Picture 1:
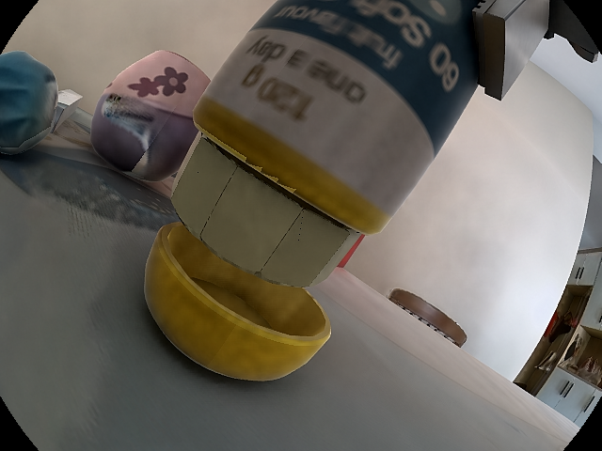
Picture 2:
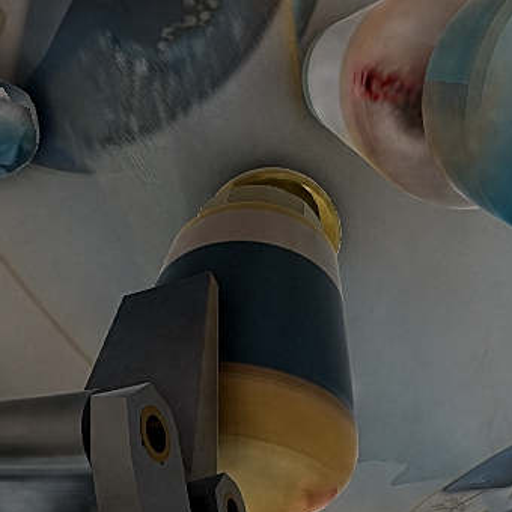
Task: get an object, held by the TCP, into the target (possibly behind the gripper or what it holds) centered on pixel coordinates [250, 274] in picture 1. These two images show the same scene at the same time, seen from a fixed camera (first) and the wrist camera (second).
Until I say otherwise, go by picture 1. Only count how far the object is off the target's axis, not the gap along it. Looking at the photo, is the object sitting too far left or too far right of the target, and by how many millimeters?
Too far left, 8 mm
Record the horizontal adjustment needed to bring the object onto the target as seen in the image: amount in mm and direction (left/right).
8 mm right
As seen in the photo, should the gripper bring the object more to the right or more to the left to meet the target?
It should bring it more to the right.
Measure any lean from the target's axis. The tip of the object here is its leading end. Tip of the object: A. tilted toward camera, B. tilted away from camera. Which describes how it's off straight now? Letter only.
B
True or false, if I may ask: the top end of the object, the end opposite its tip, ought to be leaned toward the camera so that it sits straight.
False
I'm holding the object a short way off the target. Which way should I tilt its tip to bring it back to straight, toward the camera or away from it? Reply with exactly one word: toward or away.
toward
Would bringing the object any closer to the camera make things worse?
No
